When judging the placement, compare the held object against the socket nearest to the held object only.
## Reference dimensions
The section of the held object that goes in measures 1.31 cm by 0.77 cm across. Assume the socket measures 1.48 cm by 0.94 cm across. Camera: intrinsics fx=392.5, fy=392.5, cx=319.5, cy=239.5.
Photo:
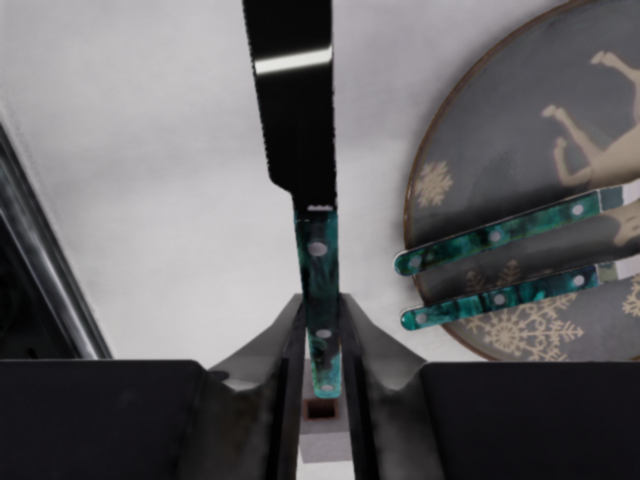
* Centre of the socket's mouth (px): (320, 409)
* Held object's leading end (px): (328, 391)
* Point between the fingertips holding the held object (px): (322, 291)
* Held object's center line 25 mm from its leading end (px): (326, 367)
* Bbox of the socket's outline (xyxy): [306, 399, 335, 419]
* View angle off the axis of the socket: 23°
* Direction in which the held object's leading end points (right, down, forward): [0.04, 0.71, 0.70]
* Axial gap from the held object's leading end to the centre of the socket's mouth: 15.4 mm
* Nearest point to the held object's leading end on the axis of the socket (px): (319, 395)
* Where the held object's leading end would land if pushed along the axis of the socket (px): (329, 404)
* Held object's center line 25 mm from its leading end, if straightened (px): (326, 367)
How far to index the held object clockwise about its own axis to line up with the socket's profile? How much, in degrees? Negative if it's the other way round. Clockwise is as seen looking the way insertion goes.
-3
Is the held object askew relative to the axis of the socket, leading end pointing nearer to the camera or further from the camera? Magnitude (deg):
1° further
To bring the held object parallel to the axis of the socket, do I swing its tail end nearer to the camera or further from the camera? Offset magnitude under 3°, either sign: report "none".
none
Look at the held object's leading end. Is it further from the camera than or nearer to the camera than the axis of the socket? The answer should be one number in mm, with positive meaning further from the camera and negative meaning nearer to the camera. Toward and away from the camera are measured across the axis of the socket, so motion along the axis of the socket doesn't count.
1.6
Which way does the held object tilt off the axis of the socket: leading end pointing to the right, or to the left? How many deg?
0°
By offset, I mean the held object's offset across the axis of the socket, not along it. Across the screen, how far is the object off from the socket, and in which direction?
4.5 mm to the right
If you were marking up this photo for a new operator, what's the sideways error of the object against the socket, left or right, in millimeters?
Right, 4.5 mm
